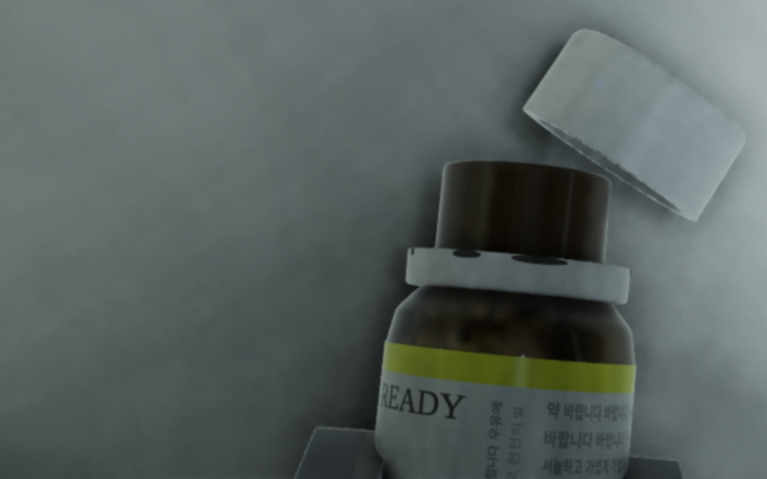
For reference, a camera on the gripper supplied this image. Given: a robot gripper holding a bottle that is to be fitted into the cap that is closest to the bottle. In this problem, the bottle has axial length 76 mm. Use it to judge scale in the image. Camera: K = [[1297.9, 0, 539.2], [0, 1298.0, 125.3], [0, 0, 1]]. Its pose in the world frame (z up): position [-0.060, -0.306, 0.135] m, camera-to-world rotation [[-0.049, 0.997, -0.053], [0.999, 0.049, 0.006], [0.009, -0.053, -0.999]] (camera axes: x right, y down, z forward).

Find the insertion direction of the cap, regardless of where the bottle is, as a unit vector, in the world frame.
[-0.86, 0.51, 0.00]
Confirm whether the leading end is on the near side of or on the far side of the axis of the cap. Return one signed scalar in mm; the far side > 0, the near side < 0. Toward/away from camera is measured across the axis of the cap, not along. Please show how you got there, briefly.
Leading end at (527, 172), cap at (608, 165)
Gap along the axis ≈ 5.4 mm
Pushed straight in, it lands at (558, 126)
Its miss has a component of 5.2 px to the near side
Scale that way ≈ 0.54 px/mm
Offset = 5.2 / 0.54 = 9.6 mm
So: -9.6
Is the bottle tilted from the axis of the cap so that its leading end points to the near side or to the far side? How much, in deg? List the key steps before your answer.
If it were straight, the bottle would be seen about 89° from end-on
It's seen about 84° from end-on
Its back end leans 89 - 84 = 5° to the near side, so its leading end points to the far side
So: 5° to the far side
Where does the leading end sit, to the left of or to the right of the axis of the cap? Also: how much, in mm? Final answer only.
6.5 mm left
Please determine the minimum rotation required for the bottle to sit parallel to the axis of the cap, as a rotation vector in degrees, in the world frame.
[3, 5, -28]
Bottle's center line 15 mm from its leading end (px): (513, 327)
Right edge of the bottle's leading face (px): (611, 180)
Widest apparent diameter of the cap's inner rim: 171 px
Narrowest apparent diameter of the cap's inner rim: 9 px
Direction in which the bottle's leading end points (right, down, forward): [0.09, -0.98, 0.15]
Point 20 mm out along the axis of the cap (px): (503, 325)
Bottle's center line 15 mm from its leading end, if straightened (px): (442, 301)
